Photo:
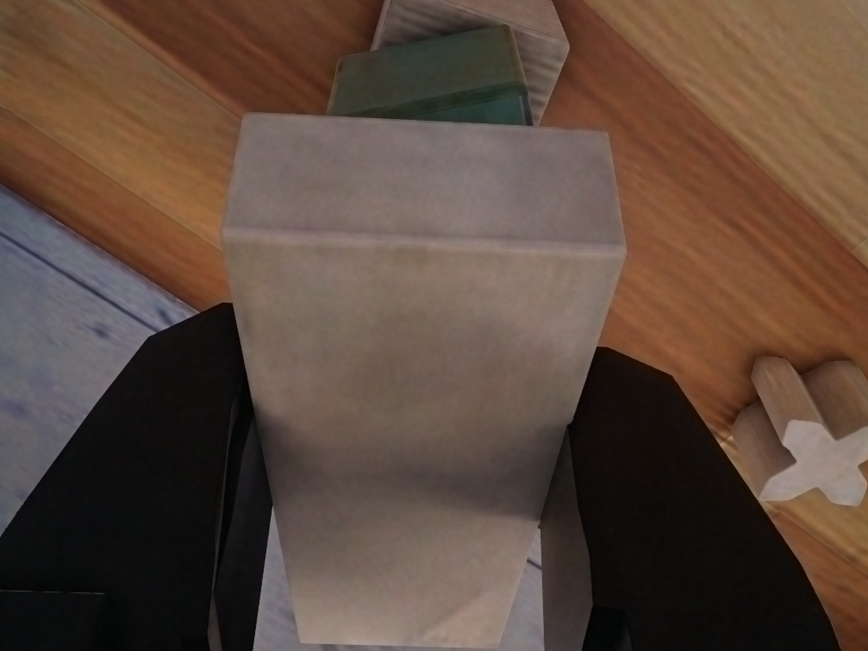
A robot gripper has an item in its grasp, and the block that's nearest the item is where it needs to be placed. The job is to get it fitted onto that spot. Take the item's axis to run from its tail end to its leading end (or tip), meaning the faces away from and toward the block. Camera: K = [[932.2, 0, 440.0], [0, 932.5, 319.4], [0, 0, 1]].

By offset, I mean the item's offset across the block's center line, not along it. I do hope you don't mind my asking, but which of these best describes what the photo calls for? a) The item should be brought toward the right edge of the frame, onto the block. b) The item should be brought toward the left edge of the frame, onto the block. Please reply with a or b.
a
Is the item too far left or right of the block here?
left
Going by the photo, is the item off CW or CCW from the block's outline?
It's off 15° CW.
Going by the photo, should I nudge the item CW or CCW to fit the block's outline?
Nudge it 15° CCW.
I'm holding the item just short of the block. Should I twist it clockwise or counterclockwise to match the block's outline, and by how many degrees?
Counterclockwise, 15 degrees.
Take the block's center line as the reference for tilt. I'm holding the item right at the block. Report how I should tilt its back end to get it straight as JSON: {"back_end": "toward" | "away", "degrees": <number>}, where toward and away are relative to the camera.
{"back_end": "toward", "degrees": 19}
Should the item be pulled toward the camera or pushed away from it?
pulled
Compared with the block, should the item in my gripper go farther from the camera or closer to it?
It should go closer to the camera.
